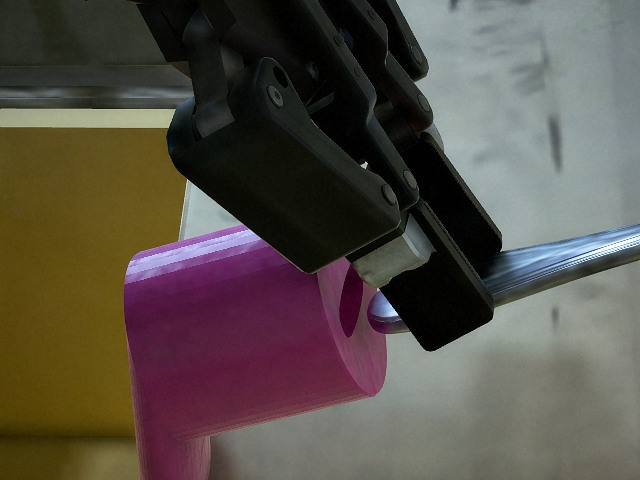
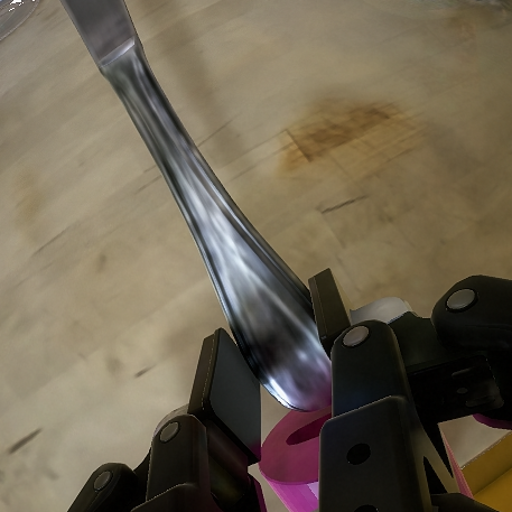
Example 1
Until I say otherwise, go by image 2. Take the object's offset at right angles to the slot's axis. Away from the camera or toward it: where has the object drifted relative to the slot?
Away from it
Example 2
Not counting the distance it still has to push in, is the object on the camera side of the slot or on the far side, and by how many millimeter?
On the far side, 6.1 mm.
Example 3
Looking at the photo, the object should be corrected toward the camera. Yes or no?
Yes
